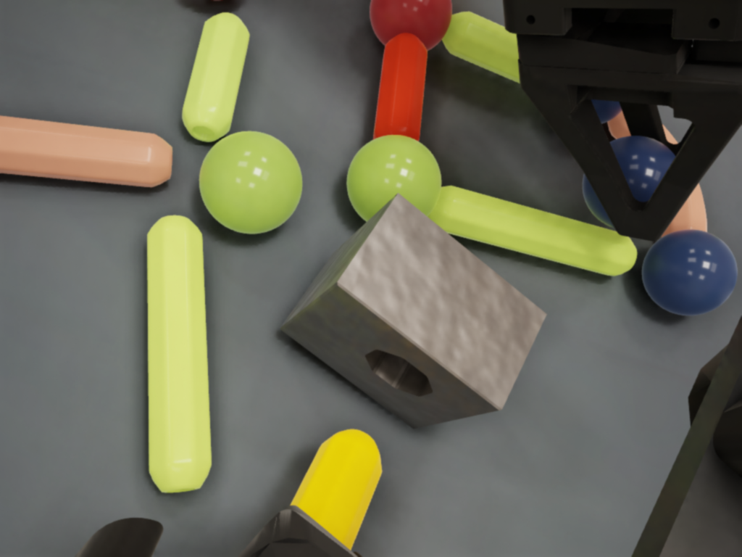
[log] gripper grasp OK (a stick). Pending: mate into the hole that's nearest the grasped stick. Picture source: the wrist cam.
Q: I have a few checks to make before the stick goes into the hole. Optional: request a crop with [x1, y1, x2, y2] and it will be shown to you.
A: [210, 250, 510, 550]
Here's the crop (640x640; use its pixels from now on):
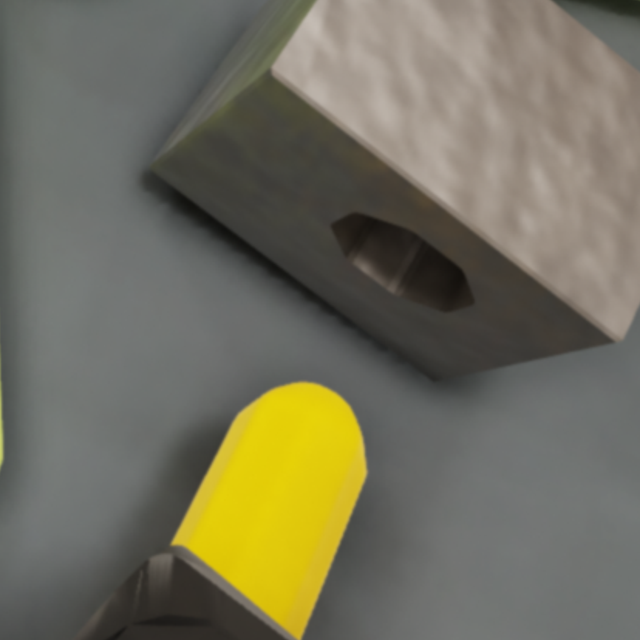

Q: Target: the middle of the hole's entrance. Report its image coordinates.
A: [401, 263]

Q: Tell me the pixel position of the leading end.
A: [317, 410]

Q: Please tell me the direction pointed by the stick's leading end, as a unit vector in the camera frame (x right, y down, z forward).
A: [0.33, -0.57, 0.76]

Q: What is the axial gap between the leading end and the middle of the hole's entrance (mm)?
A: 23.9 mm

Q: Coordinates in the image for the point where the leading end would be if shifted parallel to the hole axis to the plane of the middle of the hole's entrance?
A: [398, 268]

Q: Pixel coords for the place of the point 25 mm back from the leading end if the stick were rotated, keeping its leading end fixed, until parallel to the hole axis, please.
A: [221, 577]

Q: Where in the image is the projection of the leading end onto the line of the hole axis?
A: [319, 406]

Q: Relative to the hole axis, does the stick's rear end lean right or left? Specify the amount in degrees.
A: Right, 4 degrees

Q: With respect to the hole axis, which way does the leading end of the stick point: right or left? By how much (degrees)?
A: Left, 4 degrees

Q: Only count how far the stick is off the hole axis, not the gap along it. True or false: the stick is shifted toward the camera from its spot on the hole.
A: False

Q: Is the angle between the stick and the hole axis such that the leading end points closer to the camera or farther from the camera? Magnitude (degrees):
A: Farther, 21 degrees

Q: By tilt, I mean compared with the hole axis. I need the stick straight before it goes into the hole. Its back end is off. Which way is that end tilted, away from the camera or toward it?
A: Toward the camera.

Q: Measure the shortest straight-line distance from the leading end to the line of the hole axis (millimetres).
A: 1.9 mm
